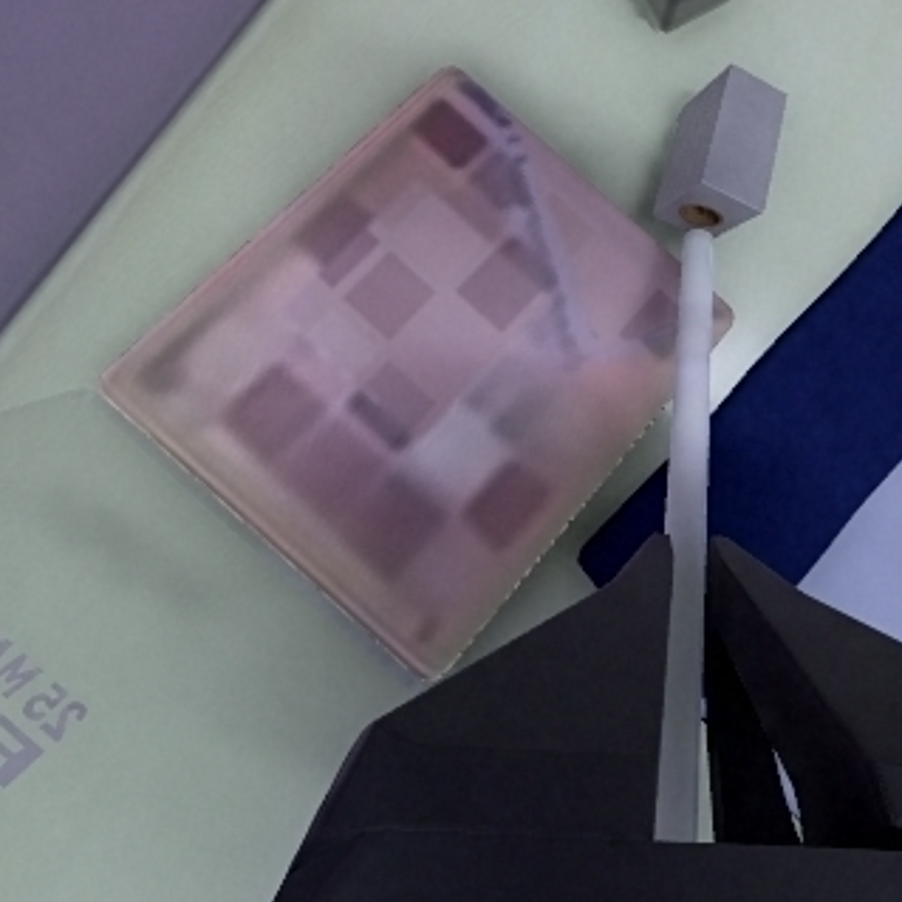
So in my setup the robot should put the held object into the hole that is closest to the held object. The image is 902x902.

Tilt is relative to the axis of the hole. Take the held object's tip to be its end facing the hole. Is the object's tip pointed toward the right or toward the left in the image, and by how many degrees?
Toward the left, 9°

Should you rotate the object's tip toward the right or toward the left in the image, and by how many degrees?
Toward the right, 9°

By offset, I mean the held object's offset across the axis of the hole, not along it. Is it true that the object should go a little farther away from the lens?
No

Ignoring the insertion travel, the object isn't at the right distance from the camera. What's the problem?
It's too far from the camera.

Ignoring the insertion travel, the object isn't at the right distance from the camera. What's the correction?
Bring it closer to the camera.

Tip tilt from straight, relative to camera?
13° away from the camera.

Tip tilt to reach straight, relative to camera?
13° toward the camera.
